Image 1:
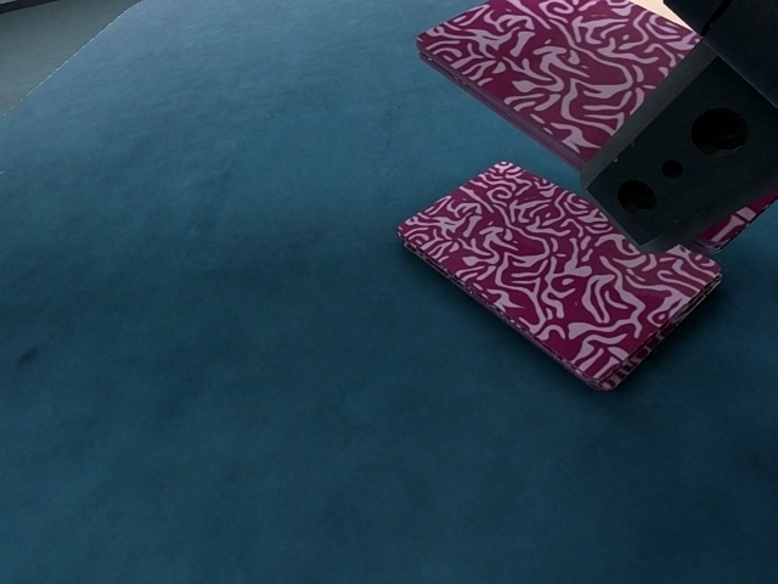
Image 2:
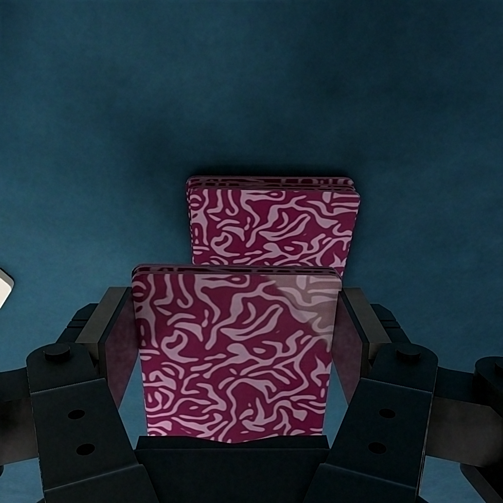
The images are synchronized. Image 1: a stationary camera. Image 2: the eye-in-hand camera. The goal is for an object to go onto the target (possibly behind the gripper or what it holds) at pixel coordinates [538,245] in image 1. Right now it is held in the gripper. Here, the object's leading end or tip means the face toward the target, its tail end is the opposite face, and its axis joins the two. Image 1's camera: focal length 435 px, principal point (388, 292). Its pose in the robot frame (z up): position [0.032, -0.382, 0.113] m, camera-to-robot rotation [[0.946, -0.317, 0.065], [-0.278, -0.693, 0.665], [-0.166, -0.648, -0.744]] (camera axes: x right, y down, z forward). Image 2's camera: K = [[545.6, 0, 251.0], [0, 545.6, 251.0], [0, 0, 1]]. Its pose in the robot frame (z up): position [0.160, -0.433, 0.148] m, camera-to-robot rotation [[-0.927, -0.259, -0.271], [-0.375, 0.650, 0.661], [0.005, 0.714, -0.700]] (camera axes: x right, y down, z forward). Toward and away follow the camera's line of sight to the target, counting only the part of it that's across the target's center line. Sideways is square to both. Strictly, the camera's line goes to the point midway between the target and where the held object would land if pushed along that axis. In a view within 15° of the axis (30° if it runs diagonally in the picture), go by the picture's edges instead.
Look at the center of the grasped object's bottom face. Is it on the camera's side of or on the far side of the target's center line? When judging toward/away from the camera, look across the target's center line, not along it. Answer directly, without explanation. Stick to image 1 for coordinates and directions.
far side
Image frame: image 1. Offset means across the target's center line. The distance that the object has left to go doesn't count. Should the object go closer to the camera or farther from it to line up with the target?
Closer
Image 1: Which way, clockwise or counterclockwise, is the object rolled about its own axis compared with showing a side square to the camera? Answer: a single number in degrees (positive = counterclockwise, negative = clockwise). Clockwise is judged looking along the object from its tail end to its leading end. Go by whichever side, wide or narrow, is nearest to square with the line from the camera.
-24
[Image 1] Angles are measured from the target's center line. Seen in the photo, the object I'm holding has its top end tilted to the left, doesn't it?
No
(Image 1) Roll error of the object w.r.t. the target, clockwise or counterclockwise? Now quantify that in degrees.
0°
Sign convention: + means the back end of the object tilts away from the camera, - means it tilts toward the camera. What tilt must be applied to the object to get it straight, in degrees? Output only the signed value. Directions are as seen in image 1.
+8
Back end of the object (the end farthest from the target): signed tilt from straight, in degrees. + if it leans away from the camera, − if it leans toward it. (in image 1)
-8°
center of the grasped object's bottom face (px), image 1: (612, 89)
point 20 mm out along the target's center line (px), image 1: (544, 196)
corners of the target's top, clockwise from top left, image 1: (391, 228), (503, 158), (727, 267), (596, 386)
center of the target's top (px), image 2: (269, 278)
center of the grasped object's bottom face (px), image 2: (233, 378)
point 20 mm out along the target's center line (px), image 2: (270, 319)
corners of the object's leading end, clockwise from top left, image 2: (130, 261), (339, 264), (311, 466), (152, 465)
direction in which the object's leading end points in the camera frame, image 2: [-0.02, -0.53, 0.85]
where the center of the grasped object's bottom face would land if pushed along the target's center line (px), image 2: (236, 266)
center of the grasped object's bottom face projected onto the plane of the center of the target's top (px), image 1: (581, 234)
